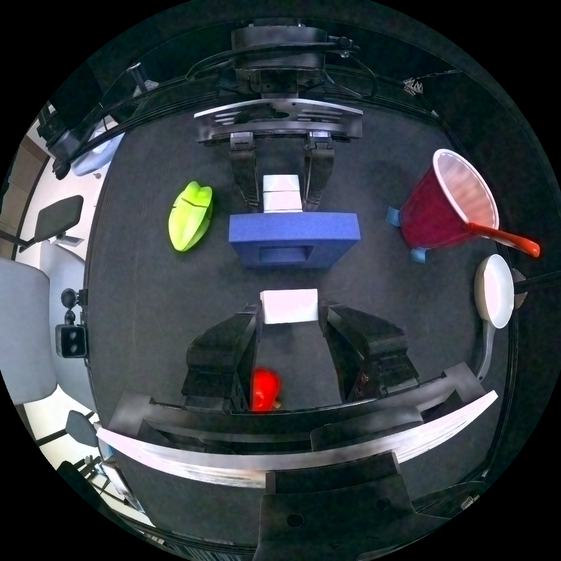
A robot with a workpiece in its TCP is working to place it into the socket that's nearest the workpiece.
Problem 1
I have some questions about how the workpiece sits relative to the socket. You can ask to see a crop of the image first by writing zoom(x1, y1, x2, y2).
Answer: zoom(200, 210, 350, 360)
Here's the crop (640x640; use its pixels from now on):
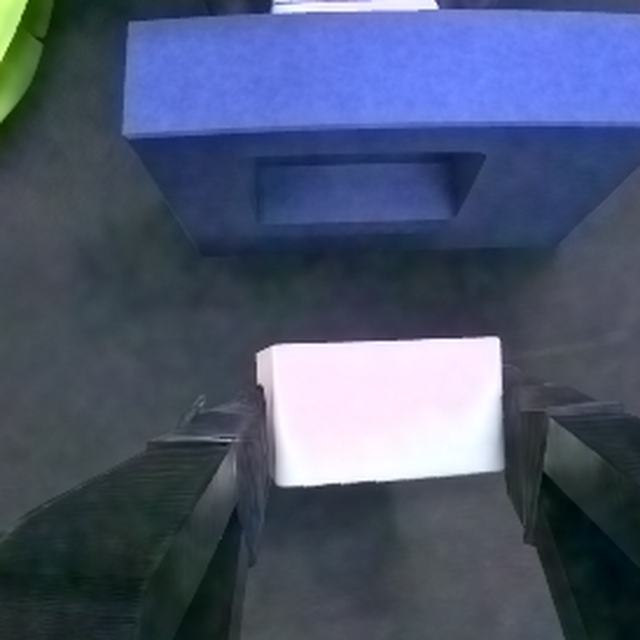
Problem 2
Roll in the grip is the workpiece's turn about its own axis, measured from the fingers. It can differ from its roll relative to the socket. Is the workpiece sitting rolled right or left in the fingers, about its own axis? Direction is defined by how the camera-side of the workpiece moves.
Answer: right
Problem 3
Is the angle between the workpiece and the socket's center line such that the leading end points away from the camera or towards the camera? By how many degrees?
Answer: 5 degrees towards
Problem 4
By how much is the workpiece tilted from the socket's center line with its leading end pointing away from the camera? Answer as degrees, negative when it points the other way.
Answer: -5
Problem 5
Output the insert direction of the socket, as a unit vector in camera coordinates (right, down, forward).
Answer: [-0.04, -0.98, 0.17]
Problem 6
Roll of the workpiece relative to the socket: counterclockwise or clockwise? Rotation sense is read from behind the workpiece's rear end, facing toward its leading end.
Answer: clockwise
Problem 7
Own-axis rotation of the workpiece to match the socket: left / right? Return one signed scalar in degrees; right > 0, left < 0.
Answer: -8
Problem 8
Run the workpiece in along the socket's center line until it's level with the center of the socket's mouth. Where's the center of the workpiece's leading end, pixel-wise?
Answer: x=361, y=177
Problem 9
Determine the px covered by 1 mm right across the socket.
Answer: 5.3
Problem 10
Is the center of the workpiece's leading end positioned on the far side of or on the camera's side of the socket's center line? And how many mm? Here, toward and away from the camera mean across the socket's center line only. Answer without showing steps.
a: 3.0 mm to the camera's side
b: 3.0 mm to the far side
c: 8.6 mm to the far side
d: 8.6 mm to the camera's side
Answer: d
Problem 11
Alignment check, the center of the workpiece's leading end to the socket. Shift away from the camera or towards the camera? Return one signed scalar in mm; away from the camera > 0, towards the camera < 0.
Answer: 8.6
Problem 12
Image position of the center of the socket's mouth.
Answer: x=359, y=191
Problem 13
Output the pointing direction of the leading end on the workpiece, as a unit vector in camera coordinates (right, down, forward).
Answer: [-0.04, -1.00, 0.09]
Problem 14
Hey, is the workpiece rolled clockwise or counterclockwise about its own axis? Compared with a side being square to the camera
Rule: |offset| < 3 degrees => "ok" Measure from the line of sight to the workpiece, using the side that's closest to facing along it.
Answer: clockwise
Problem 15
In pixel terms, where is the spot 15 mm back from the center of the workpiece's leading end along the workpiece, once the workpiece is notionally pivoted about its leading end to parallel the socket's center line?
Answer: x=371, y=431
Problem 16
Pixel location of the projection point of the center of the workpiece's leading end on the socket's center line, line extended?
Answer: x=366, y=351
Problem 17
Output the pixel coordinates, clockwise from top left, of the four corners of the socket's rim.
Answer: x=235, y=157, x=490, y=150, x=455, y=219, x=257, y=225
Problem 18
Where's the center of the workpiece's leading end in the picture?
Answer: x=368, y=345
